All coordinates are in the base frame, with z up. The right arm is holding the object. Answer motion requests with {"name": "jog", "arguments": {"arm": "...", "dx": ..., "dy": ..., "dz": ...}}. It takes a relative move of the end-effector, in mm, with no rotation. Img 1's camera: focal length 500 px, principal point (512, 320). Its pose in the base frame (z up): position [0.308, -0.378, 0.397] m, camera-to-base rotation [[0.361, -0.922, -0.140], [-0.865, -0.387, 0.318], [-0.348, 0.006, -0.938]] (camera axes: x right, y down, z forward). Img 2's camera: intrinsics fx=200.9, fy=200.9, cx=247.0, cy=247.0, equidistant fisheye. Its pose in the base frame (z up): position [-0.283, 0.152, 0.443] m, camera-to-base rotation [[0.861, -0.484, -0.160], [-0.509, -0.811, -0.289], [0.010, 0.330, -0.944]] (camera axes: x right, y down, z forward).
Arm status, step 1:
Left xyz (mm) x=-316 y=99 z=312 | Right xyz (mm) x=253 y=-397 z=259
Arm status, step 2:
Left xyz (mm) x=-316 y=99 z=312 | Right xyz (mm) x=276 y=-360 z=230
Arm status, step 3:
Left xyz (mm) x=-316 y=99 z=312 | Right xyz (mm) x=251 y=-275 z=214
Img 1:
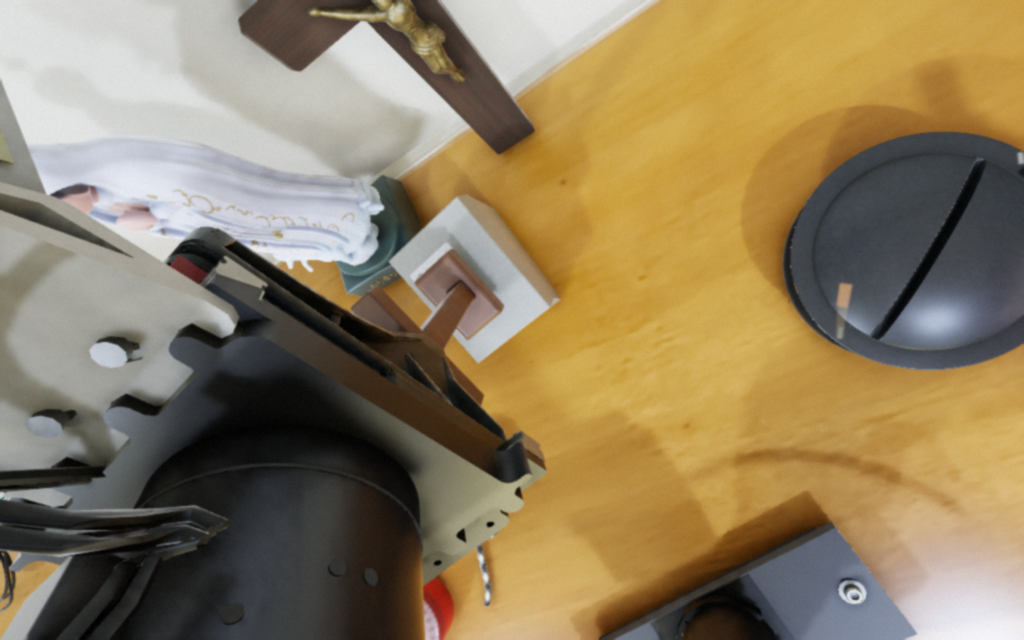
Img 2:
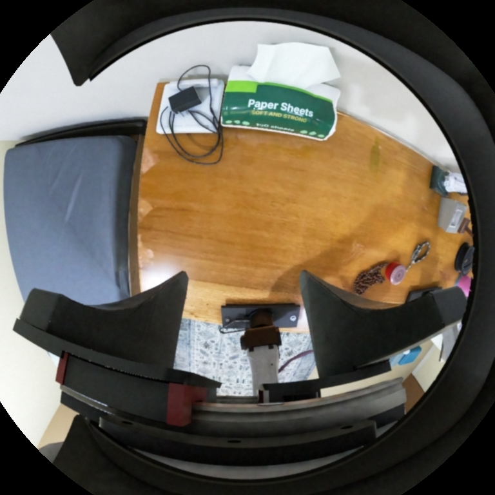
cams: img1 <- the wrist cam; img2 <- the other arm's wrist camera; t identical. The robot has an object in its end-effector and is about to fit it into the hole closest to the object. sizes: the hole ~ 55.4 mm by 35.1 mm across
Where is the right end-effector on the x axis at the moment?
251

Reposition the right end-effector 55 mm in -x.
{"name": "jog", "arguments": {"arm": "right", "dx": -55, "dy": 0, "dz": 0}}

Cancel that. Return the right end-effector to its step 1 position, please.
{"name": "jog", "arguments": {"arm": "right", "dx": 2, "dy": -122, "dz": 45}}
